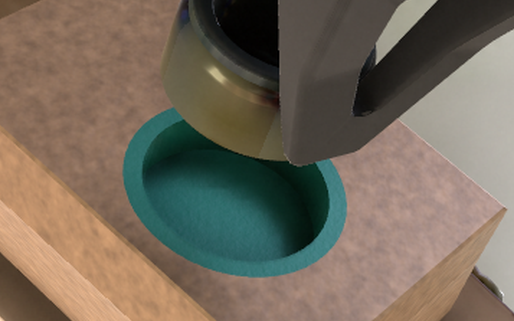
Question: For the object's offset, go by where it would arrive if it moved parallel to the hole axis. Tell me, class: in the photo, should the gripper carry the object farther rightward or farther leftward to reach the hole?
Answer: It should carry it farther rightward.
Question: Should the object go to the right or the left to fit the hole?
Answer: It should go to the right.
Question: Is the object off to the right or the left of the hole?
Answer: It's off to the left.
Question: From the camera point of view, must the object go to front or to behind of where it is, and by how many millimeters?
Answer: To behind, 5 mm
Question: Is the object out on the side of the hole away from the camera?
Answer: No
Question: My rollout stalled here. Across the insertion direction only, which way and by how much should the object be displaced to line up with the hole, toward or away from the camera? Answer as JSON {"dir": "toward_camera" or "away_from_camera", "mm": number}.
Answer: {"dir": "away_from_camera", "mm": 5}
